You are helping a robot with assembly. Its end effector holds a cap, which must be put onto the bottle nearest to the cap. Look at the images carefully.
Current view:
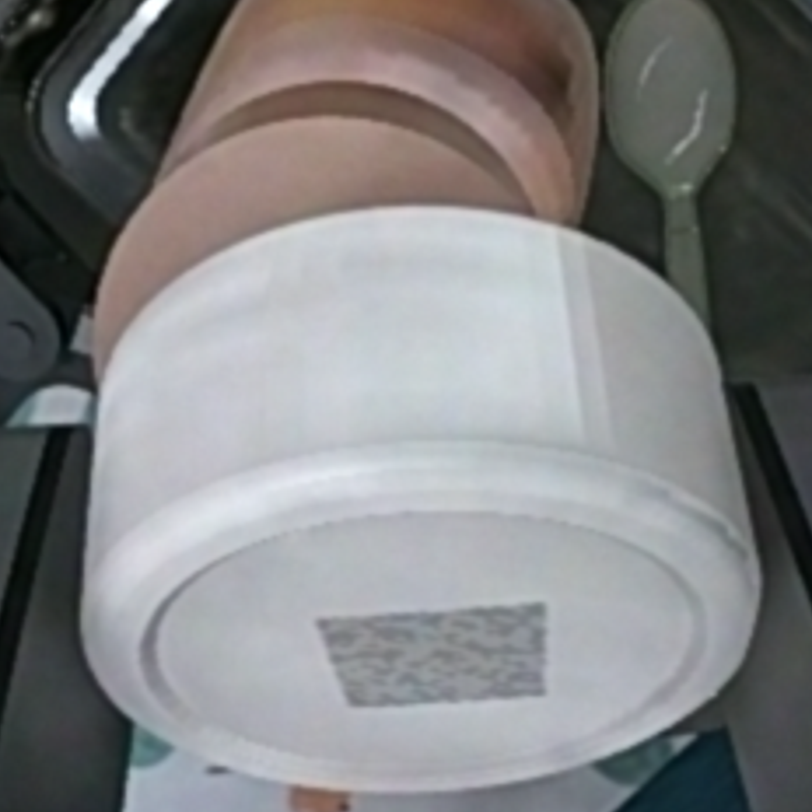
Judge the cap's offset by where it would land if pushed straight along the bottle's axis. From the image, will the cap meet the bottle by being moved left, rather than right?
Yes

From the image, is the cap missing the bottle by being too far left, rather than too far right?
No

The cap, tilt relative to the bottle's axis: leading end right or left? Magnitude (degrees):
3 degrees left

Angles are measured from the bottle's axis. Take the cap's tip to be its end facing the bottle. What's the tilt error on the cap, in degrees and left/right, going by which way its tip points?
3° left

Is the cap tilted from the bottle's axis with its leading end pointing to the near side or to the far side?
Near side

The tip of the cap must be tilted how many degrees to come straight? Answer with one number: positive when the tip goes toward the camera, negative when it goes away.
-30°

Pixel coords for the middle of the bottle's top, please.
(333, 360)

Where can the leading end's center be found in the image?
(411, 428)

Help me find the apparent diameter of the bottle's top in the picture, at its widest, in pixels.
485

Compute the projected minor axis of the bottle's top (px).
456

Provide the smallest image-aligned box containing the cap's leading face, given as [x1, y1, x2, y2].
[100, 201, 719, 588]

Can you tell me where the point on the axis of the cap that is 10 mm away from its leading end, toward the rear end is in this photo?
(418, 556)

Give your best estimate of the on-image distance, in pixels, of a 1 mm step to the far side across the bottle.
12.6

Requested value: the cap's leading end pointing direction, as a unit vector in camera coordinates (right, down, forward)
[-0.12, -0.77, 0.63]

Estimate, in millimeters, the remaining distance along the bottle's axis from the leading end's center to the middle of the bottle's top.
12.7 mm

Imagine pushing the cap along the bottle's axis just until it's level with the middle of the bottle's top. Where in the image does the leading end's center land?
(409, 363)

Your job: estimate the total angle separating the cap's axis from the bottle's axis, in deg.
30
